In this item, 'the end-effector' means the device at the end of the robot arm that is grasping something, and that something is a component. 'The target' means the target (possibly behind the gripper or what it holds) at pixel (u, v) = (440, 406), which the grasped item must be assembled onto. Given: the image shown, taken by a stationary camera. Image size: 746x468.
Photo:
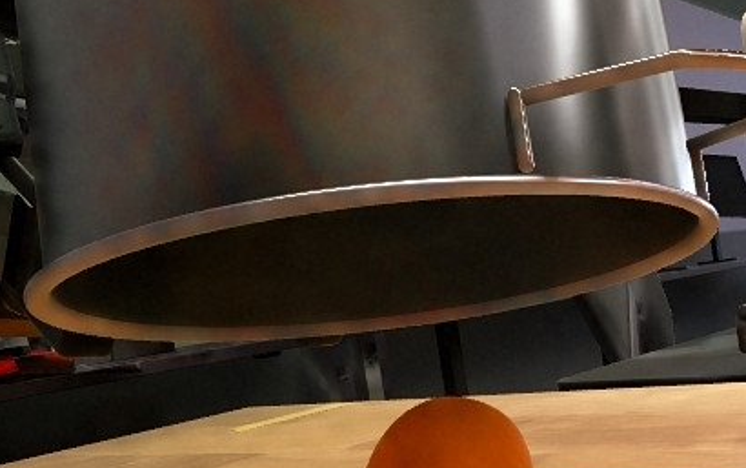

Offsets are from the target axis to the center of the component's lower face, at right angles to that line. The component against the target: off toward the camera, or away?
away
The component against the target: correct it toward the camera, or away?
toward the camera
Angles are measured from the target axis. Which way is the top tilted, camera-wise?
Away from the camera.
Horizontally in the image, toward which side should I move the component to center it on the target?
The right.
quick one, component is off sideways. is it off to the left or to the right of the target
to the left
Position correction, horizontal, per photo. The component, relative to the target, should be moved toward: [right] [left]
Right
